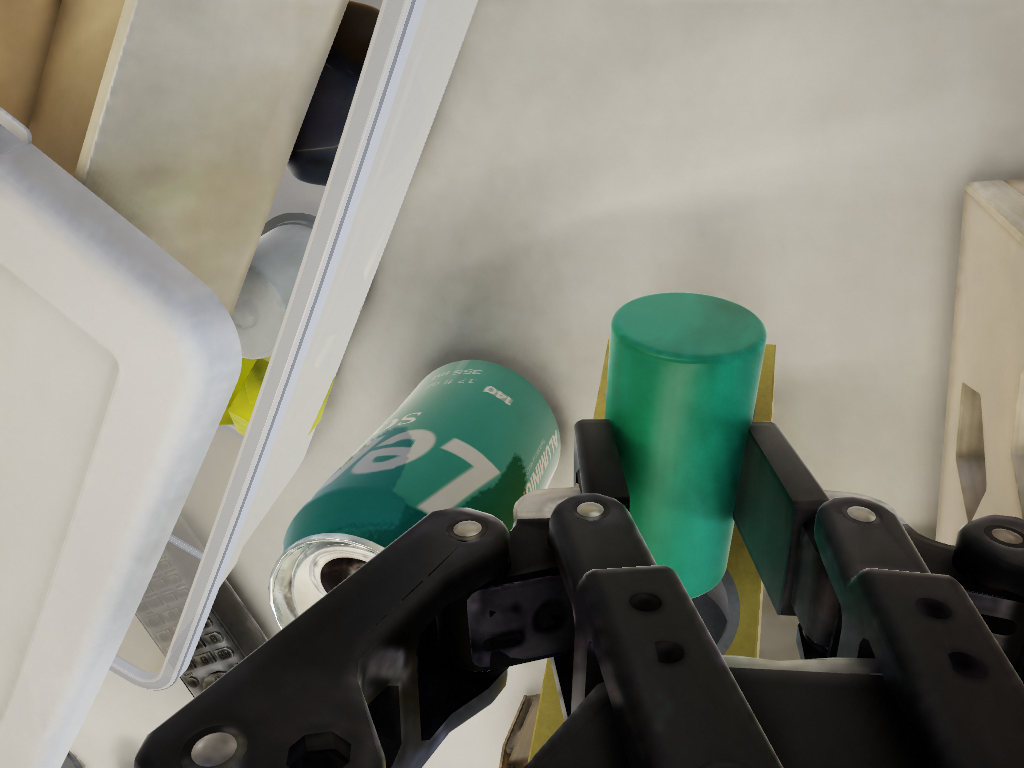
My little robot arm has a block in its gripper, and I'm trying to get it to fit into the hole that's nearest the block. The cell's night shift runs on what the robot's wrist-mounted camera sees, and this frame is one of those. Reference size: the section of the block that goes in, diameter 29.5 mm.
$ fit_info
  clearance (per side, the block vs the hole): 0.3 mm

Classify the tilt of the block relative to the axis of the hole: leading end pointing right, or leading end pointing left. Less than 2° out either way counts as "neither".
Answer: Left
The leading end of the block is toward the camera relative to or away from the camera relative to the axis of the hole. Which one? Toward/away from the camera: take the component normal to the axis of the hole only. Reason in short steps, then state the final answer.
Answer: Leading end at (660, 556), hole at (664, 605)
Gap along the axis ≈ 18.5 mm
Pushed straight in, it lands at (667, 584)
Its miss has a component of 19.9 px away from the camera
Scale that way ≈ 4.0 px/mm
Offset = 19.9 / 4.0 = 5.0 mm
Answer: Away
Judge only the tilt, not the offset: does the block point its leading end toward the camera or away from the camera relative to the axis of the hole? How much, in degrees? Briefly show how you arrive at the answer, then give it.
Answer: Leading end at (660, 556)
50 mm back along its center line: (681, 365)
If it were straight, that would be at (635, 451)
The difference has a component of 89.2 px away from the camera
At about 4.51 px/mm, that's 89.2 / 4.51 = 19.8 mm
Its tail end leans asin(19.8 / 50) = 23° that way, so its leading end points toward the camera
Answer: Toward, 23°
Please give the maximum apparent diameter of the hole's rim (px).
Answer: 126 px
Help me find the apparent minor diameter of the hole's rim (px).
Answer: 121 px
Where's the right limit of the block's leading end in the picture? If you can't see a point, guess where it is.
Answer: (724, 554)
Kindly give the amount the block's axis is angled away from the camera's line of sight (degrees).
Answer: 48°
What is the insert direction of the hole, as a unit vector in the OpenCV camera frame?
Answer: [0.24, 0.54, 0.80]
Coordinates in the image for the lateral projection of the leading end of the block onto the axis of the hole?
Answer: (657, 578)
